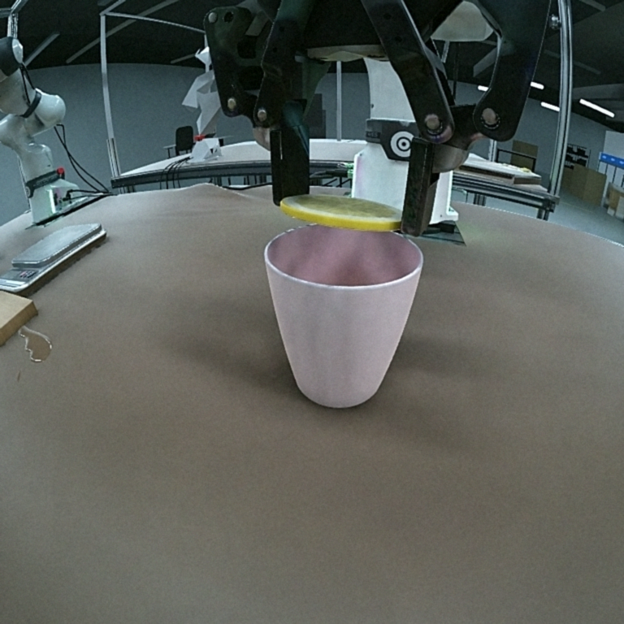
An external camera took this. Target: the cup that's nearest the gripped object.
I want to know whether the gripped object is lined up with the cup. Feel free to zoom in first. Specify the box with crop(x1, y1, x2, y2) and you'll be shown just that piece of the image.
crop(260, 160, 510, 410)
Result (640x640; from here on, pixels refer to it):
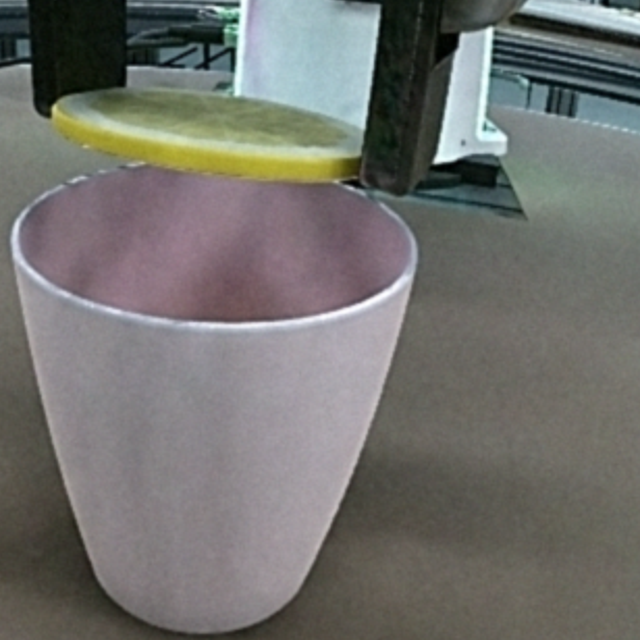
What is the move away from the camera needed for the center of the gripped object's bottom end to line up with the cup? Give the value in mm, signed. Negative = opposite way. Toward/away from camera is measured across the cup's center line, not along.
-1
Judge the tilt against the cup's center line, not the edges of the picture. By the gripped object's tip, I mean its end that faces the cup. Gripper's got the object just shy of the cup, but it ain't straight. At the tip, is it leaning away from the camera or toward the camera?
Toward
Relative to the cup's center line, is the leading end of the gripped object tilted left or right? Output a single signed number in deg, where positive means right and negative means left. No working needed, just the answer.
-5
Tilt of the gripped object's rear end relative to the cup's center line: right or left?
right
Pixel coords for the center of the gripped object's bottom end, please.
[216, 136]
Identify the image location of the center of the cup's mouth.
[215, 223]
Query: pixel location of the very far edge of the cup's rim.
[216, 160]
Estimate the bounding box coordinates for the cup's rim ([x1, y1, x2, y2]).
[18, 160, 410, 322]
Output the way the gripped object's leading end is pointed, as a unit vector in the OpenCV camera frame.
[-0.08, 0.86, 0.51]
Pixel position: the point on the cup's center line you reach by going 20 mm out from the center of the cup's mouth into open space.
[218, 118]
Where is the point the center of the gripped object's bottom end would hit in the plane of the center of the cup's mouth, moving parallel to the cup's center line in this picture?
[214, 221]
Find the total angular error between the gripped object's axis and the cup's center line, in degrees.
8°
